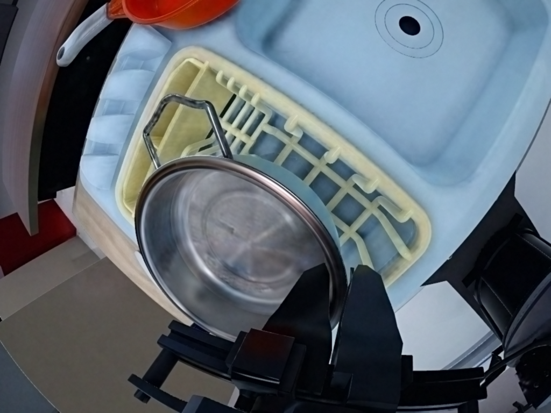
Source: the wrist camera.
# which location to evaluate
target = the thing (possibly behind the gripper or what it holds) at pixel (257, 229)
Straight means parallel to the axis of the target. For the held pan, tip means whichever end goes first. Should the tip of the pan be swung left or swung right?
It should be swung left.

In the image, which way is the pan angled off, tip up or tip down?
Tip up

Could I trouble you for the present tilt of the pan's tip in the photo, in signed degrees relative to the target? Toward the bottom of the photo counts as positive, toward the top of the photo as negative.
-7.2°
